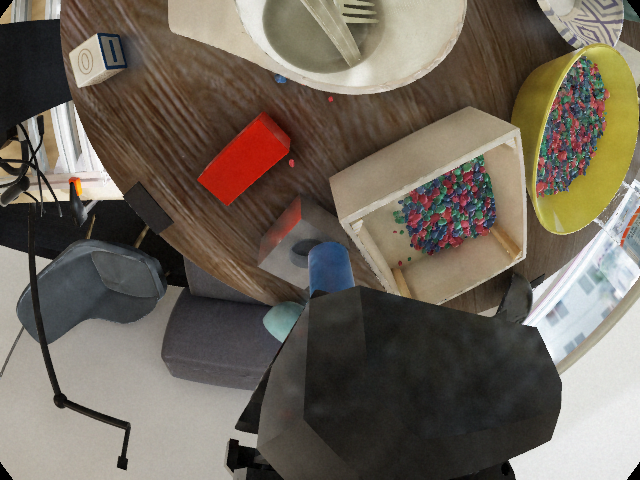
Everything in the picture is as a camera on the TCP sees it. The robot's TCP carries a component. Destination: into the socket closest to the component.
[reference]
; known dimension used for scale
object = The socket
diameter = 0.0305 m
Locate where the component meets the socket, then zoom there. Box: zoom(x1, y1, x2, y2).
zoom(240, 210, 370, 340)
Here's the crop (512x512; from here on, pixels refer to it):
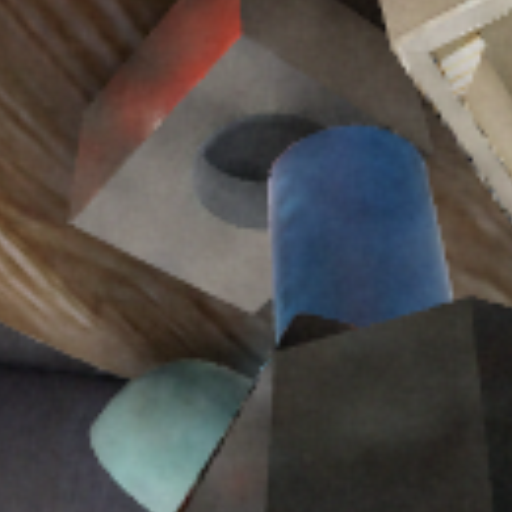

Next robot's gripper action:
Tilt the component's back end 3.4° towards the camera, pivoting on its leading end. Move the component 14 mm left and 4 mm away from the camera. Then push it straight in.

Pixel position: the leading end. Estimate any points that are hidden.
(347, 182)

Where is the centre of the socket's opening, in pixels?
(269, 174)

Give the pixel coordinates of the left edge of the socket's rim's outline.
(191, 183)

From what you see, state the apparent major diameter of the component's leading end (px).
160 px

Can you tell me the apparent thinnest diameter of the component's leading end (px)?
112 px

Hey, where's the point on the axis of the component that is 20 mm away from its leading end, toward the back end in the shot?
(358, 264)

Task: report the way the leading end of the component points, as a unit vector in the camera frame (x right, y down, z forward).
[-0.07, -0.66, 0.75]

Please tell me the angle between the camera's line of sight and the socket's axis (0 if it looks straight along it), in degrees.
41.1°

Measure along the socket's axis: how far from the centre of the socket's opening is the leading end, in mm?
10 mm

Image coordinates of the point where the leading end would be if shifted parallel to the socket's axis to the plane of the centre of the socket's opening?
(342, 148)

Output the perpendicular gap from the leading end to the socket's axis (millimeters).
15 mm
